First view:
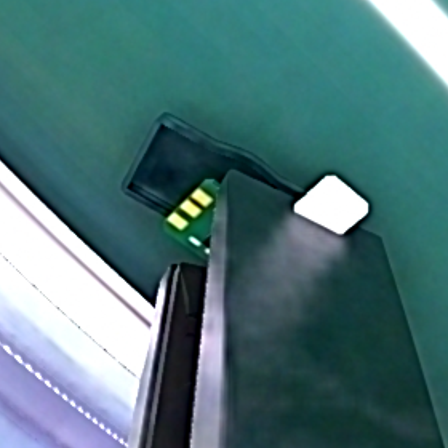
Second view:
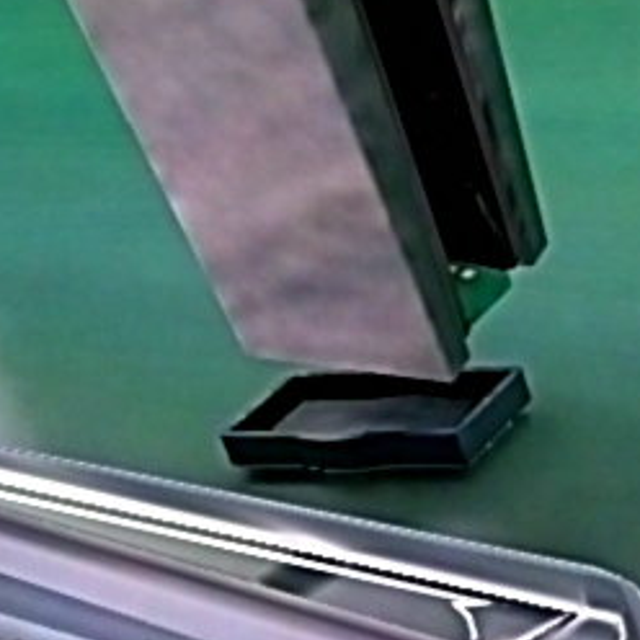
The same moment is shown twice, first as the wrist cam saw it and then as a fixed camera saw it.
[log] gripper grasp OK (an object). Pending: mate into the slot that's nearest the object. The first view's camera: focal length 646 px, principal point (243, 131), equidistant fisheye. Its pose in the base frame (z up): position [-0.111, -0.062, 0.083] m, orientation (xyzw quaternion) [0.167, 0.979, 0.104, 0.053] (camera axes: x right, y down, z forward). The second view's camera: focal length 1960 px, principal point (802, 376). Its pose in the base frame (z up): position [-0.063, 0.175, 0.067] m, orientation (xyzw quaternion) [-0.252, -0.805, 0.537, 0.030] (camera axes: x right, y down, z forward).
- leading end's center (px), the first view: (260, 256)
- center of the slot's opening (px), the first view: (224, 201)
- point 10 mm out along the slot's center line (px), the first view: (218, 223)
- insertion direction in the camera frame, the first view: [0.07, -0.22, 0.97]
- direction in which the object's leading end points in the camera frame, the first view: [0.09, -0.45, 0.89]
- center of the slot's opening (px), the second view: (369, 401)
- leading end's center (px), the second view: (386, 288)
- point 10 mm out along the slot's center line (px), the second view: (341, 322)
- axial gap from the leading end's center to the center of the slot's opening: 13.8 mm
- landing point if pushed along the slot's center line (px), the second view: (424, 400)
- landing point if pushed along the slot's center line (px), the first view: (264, 223)
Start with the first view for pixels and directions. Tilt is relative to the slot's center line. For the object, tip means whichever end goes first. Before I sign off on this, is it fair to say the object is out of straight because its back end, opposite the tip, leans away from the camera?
Yes
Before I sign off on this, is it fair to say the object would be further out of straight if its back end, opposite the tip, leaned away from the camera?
Yes
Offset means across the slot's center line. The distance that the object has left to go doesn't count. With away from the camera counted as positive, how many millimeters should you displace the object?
-2.4 mm
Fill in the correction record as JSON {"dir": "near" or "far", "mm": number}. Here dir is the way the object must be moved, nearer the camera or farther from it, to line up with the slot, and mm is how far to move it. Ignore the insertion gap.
{"dir": "near", "mm": 2.4}
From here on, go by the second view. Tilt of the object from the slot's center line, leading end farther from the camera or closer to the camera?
farther
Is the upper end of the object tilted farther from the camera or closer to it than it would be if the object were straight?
closer
